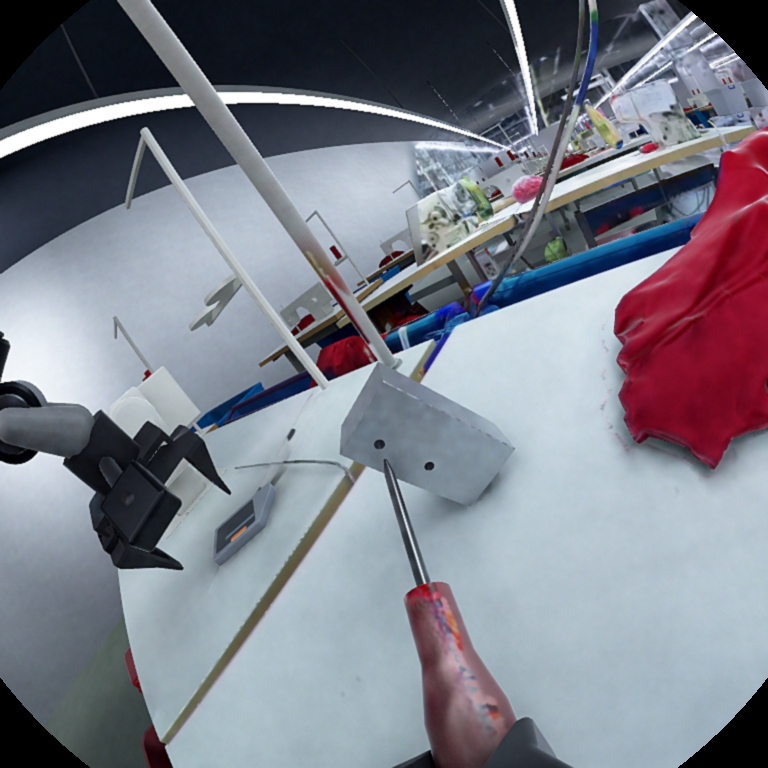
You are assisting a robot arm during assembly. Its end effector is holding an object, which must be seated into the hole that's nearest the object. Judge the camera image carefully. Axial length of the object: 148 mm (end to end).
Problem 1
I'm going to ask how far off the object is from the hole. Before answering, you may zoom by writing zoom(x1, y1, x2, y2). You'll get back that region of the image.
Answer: zoom(350, 430, 450, 530)
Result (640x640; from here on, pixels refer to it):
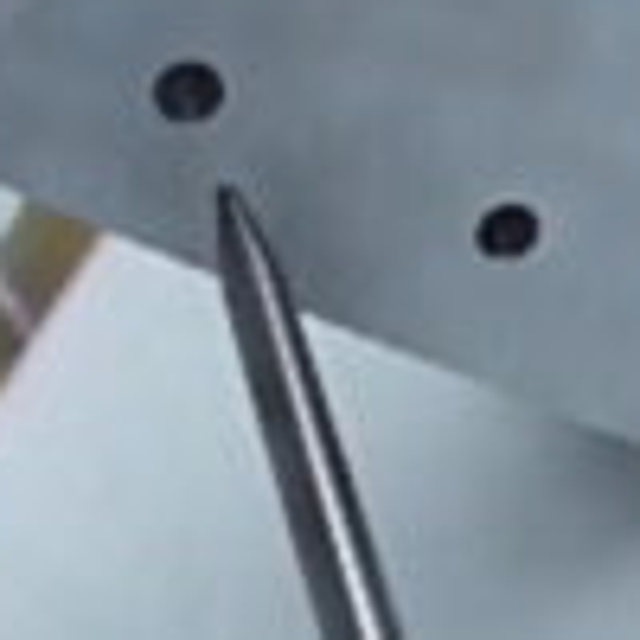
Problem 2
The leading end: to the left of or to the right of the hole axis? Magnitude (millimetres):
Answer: Right, 2 mm
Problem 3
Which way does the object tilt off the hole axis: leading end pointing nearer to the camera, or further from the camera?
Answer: Nearer
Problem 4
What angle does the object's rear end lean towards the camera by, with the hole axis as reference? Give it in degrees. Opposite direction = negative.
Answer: -3.5
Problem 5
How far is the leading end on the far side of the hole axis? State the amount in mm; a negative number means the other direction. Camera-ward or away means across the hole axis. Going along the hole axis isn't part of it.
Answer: 8
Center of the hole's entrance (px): (188, 92)
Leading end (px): (226, 193)
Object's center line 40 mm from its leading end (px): (338, 564)
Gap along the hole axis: 2 mm
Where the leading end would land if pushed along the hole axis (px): (223, 178)
